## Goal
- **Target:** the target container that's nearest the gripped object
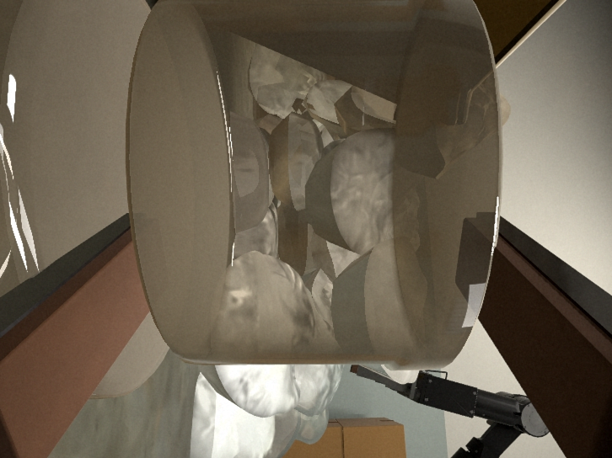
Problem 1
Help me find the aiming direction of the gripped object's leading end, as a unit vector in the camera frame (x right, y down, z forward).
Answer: [-1.00, 0.01, -0.03]
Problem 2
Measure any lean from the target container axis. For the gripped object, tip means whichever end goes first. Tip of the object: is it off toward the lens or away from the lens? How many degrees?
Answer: Away from the lens, 1.7°
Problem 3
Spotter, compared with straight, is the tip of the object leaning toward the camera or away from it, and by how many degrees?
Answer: Away from the camera, 1.7°
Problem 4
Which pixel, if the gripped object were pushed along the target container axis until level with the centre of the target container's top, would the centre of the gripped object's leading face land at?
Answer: x=160, y=188
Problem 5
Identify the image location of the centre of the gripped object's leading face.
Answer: x=198, y=188
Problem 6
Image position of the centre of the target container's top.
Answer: x=146, y=189
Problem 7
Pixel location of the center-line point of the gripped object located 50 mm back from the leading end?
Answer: x=384, y=187
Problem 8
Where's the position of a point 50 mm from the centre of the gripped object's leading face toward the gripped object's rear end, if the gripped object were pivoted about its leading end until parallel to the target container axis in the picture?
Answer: x=383, y=188
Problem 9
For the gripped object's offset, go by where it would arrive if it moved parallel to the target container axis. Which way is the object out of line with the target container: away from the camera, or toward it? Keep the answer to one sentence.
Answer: It is out of line away from the camera.
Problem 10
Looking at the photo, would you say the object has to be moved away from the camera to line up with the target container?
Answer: No
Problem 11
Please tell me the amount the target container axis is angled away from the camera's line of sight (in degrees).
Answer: 70.3°
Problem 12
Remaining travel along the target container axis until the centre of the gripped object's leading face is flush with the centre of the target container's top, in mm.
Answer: 9.9 mm
